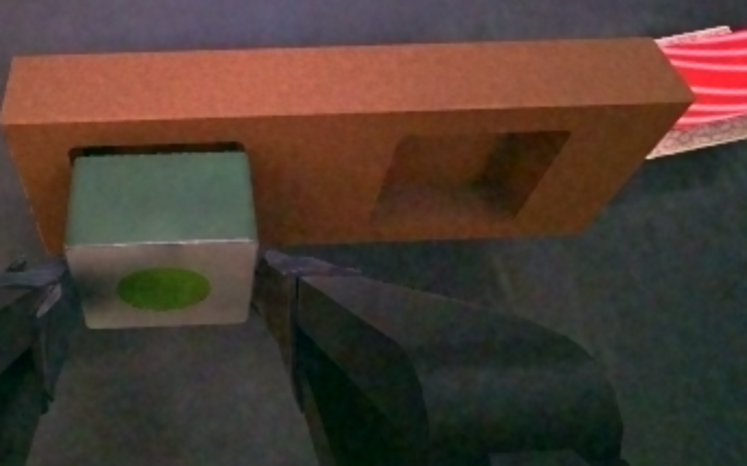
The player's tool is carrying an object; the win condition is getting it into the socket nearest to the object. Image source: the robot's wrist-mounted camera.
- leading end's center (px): (164, 202)
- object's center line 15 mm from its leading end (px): (164, 261)
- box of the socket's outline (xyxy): [66, 141, 245, 238]
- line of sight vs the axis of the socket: 57°
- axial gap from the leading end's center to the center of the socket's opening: 3 mm
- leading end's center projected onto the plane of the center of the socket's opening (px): (164, 190)
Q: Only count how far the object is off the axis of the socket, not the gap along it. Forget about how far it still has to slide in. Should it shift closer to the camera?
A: No
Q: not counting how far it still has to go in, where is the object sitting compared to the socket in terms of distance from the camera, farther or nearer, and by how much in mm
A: nearer, 2 mm
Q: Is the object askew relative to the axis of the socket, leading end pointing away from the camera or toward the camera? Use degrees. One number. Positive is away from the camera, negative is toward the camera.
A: 1
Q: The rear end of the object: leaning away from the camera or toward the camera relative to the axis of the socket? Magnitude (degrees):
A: toward, 1°
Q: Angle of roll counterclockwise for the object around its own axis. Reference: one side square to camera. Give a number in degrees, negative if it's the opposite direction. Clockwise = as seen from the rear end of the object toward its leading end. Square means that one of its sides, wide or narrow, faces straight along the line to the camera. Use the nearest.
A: 2
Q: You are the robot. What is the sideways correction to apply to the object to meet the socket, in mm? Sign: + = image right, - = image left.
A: -1 mm
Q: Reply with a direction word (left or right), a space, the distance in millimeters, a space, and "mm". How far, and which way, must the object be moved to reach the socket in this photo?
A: left 1 mm
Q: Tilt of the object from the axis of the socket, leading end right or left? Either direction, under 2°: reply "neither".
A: neither
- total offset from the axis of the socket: 2 mm
